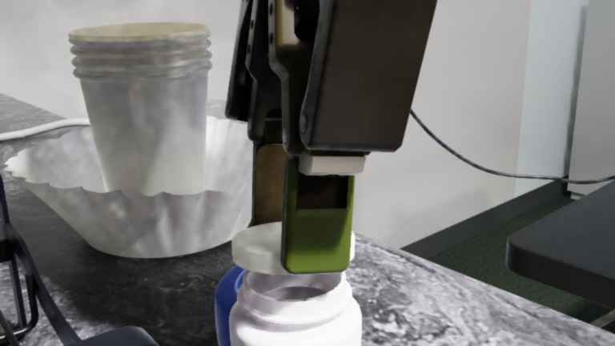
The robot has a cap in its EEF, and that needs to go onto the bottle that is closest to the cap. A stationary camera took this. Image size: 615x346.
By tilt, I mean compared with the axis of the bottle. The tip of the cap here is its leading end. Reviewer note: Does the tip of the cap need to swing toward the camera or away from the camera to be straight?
The tip needs to swing 8° away from the camera.
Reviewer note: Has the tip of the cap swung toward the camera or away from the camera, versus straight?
The tip has swung 8° toward the camera.
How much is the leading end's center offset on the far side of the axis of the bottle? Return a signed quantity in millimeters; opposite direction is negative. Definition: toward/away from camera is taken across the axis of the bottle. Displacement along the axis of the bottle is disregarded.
0.6
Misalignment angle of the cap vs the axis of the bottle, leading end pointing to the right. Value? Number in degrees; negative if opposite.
1
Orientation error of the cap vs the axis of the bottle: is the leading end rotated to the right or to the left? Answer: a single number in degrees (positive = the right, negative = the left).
1
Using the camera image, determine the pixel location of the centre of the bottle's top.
(294, 276)
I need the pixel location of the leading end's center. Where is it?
(293, 255)
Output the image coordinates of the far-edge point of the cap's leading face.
(293, 239)
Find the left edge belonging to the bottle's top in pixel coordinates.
(242, 277)
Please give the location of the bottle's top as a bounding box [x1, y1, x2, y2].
[242, 254, 346, 301]
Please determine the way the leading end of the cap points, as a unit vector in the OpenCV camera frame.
[0.03, 0.99, 0.16]
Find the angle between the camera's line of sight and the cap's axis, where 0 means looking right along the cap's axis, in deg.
73°
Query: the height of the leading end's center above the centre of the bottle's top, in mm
7.9 mm
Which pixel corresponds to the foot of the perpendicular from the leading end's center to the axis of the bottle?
(293, 256)
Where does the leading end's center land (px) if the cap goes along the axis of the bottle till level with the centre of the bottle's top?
(294, 275)
